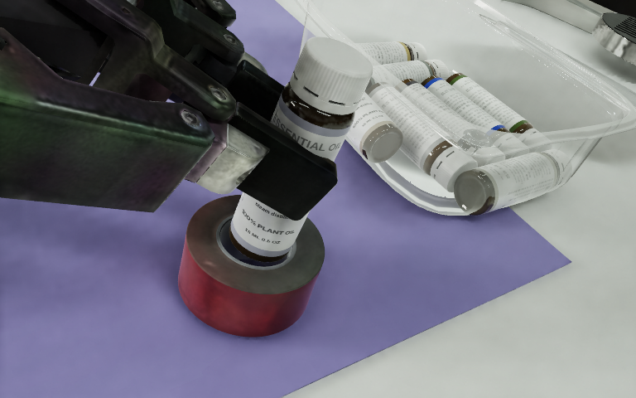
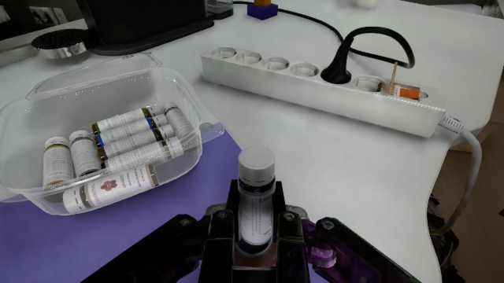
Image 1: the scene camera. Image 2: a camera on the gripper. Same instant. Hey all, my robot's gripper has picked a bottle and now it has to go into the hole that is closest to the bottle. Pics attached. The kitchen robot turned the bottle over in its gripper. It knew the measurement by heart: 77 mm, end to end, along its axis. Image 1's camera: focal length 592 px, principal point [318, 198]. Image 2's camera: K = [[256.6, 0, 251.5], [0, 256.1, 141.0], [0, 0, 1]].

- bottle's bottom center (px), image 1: [259, 240]
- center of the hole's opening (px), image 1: [256, 239]
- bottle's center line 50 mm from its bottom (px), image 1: [307, 129]
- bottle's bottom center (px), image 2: [256, 233]
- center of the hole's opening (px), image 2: [253, 235]
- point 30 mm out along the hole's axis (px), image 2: [253, 215]
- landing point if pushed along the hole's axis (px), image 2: [256, 235]
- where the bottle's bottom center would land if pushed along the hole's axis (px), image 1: [258, 244]
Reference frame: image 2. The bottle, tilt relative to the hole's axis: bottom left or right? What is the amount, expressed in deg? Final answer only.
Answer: right, 1 deg
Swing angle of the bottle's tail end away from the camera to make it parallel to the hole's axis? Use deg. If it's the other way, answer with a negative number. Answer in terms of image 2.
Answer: -7
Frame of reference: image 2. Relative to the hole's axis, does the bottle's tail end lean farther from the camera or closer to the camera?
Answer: farther
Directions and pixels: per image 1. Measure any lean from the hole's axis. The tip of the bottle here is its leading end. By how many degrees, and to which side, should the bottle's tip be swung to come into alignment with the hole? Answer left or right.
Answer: 7 degrees, right
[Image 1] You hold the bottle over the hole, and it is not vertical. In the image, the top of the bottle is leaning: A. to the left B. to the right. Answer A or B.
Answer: B
